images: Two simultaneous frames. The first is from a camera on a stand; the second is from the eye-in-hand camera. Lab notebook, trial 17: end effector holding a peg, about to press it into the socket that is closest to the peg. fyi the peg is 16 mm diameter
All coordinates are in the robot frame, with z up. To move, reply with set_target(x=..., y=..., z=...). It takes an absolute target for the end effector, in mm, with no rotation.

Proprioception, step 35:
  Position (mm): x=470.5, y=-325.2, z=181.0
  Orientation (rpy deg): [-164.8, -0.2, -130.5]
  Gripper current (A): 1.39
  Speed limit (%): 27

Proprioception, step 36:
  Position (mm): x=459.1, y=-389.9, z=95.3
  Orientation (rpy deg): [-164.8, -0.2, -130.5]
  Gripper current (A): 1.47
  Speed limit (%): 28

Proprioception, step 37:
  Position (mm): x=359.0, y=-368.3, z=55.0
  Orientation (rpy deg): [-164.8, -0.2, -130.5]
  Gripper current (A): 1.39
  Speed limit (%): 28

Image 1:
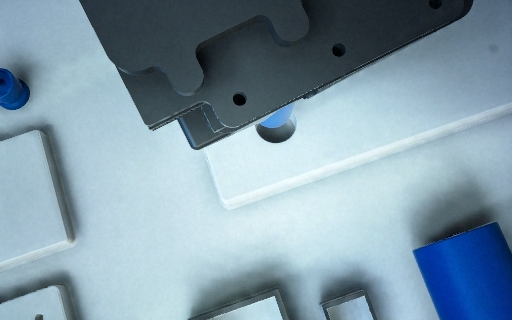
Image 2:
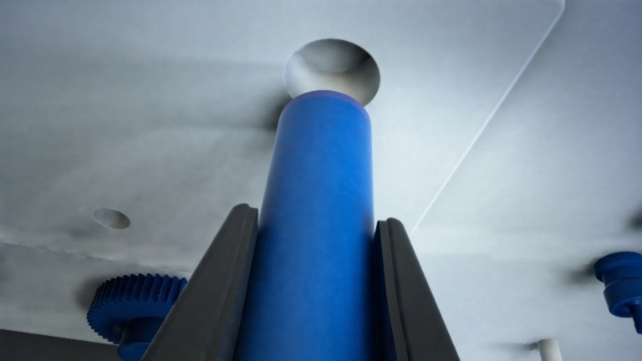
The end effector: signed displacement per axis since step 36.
x=-100.1, y=21.6, z=-40.3

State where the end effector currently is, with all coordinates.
x=359.0, y=-368.3, z=55.0

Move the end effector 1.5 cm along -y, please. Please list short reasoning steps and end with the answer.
Now at x=359.0, y=-368.3, z=55.0
Move by x=0.0, y=-15.0, z=0.0
x: 359.0 + 0.0 = 359.0
y: -368.3 - 15.0 = -383.3
z: 55.0 + 0.0 = 55.0
Final answer: set_target(x=359.0, y=-383.3, z=55.0)
